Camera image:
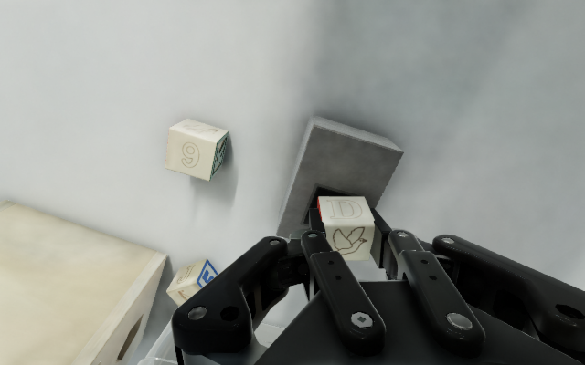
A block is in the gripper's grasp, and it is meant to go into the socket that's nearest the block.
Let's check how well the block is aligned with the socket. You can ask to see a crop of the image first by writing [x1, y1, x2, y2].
[280, 150, 420, 290]
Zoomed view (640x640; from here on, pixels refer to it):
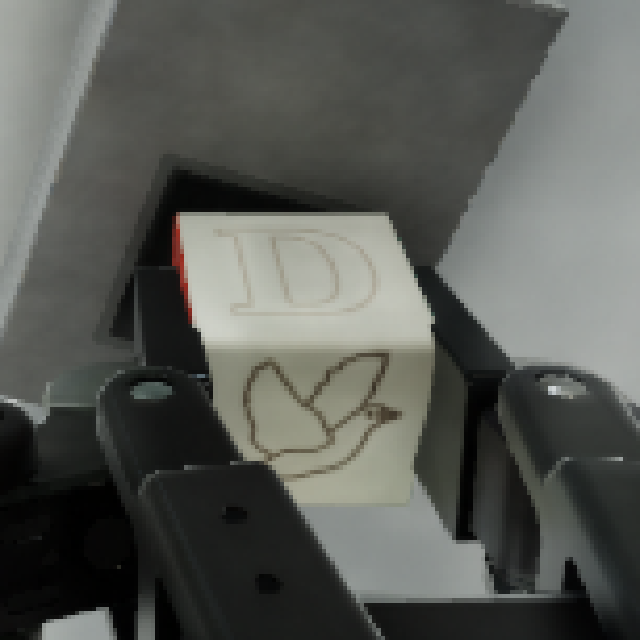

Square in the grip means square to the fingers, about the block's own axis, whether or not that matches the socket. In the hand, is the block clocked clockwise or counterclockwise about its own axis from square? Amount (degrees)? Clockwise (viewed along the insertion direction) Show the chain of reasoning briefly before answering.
Across its leading end, its midline runs from [169, 291] to [373, 291]
Square in the fingers, that would run from [169, 292] to [373, 290]
So it's rolled about 1° clockwise
=> Clockwise, 1 deg

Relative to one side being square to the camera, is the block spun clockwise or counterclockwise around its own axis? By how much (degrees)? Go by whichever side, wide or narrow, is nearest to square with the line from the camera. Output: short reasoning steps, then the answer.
Across its leading end, its midline runs from [169, 291] to [373, 291]
Square to the camera, that would run from [172, 314] to [373, 268]
So it's rolled about 16° clockwise
=> Clockwise, 16 deg

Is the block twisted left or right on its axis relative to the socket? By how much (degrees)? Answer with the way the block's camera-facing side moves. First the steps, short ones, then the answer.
Across its leading end, its midline runs from [169, 291] to [373, 291]
Matched to the socket, that would run from [175, 267] to [365, 315]
So it's rolled about 17° left
=> Left, 17 deg

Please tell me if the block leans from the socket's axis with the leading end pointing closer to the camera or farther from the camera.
Closer

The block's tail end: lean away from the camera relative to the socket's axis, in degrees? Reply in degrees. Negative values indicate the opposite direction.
+5
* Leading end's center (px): [271, 291]
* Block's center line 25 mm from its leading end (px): [300, 405]
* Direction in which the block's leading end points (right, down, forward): [0.00, -0.50, 0.87]
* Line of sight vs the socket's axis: 32 deg
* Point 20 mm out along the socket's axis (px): [255, 357]
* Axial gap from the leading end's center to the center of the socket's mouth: 1.7 mm
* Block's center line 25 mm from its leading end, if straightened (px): [298, 393]
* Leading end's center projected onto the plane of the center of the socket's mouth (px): [269, 285]
